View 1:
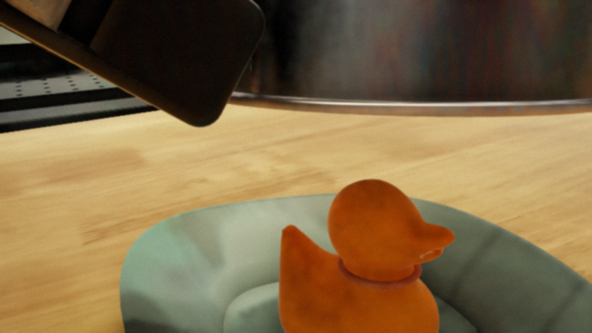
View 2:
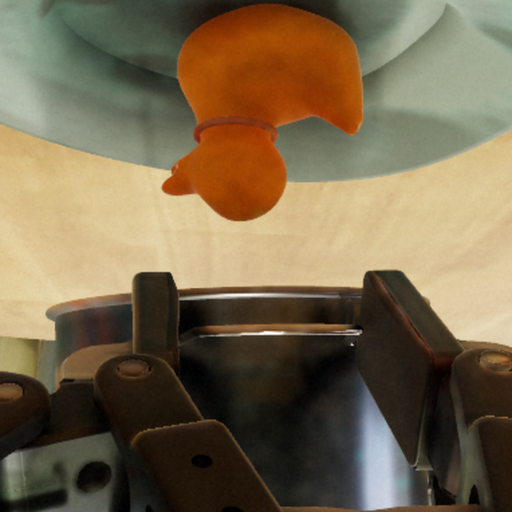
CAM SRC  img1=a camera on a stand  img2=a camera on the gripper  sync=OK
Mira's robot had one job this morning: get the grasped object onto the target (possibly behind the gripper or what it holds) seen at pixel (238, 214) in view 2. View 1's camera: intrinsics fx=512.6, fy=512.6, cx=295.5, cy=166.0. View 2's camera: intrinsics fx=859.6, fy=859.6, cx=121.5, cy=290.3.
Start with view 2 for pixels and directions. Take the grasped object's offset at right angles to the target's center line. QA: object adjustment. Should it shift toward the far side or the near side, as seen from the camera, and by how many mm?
Near side, 6.2 mm
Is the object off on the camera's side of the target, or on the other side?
the other side
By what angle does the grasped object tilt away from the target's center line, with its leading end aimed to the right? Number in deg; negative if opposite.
-5.5
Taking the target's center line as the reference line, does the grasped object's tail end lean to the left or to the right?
Right
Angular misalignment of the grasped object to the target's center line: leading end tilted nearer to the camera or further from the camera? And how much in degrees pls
5.5° nearer
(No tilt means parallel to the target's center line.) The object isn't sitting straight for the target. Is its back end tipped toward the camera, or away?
Away
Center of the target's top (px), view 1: (372, 186)
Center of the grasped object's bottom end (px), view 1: (394, 93)
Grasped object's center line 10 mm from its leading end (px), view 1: (396, 51)
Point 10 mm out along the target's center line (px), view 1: (373, 149)
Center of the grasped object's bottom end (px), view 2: (232, 307)
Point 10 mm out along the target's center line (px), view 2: (236, 252)
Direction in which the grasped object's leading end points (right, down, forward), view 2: [-0.02, -0.99, 0.12]
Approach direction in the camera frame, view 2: [0.09, -0.98, 0.20]
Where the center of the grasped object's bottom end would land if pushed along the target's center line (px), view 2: (238, 221)
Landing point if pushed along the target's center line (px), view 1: (390, 181)
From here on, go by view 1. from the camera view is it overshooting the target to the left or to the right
to the right
